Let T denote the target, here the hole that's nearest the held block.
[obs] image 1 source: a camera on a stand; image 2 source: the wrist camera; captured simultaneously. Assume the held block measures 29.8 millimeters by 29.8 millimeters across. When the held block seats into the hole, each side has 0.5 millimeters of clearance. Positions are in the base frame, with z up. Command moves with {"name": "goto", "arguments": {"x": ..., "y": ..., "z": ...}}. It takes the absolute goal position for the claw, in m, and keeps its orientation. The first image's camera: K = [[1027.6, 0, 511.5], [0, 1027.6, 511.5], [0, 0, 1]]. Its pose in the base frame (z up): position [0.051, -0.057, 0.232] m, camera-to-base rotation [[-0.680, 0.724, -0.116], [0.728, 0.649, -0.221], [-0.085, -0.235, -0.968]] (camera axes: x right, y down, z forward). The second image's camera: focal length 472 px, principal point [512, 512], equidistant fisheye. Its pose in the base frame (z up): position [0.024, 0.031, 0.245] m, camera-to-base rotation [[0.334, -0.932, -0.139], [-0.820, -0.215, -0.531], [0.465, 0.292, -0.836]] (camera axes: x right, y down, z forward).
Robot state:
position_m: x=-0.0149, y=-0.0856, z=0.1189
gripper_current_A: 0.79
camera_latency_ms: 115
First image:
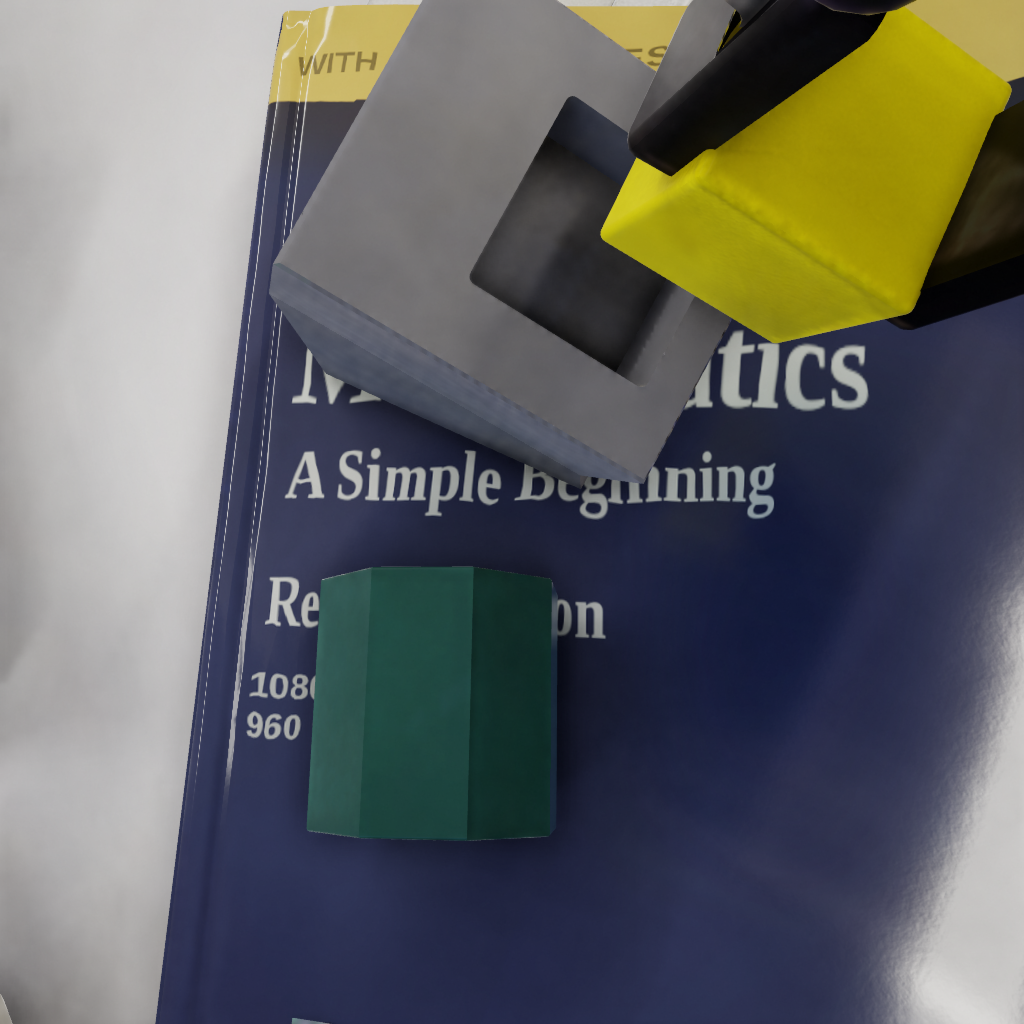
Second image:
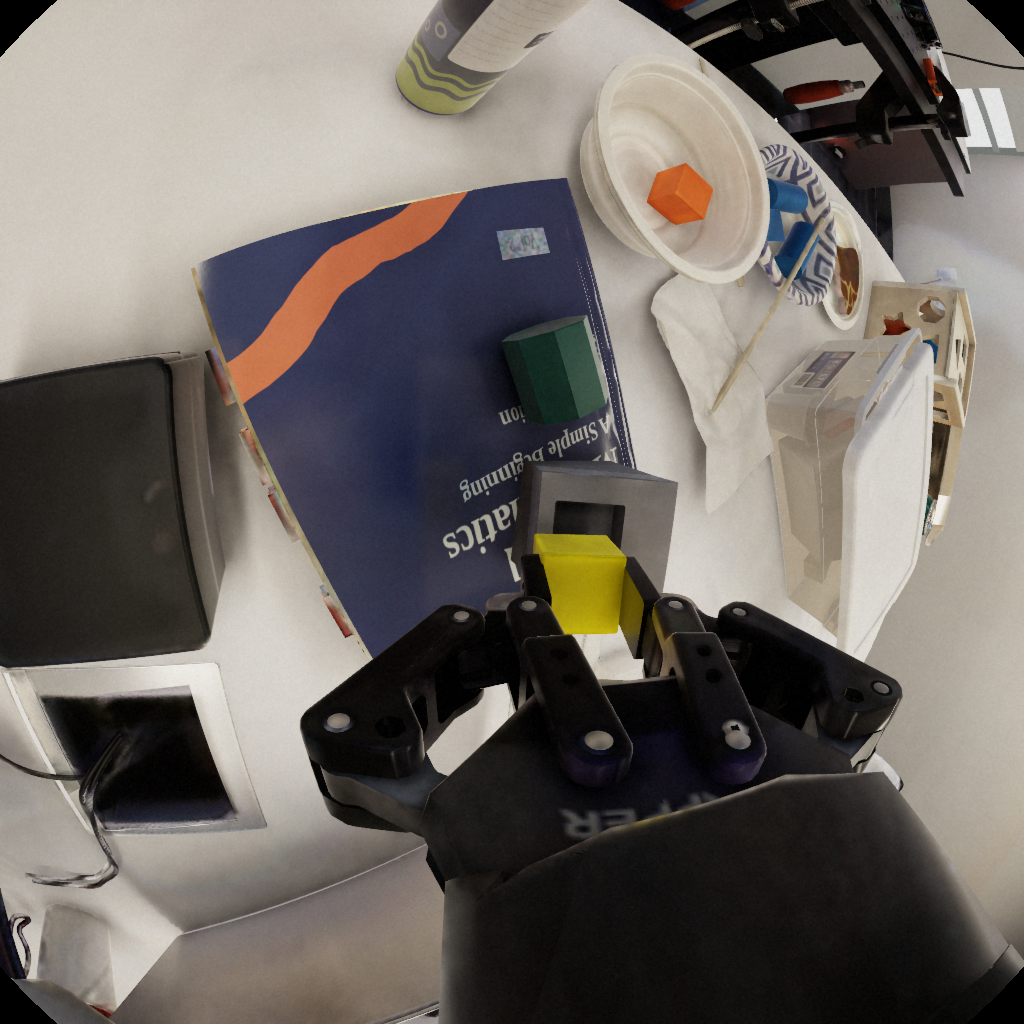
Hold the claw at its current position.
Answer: {"name": "goto", "arguments": {"x": -0.0149, "y": -0.0856, "z": 0.1189}}
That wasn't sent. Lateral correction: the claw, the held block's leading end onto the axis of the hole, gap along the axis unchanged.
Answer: {"name": "goto", "arguments": {"x": -0.0021, "y": -0.0914, "z": 0.1217}}
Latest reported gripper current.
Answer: 0.79 A
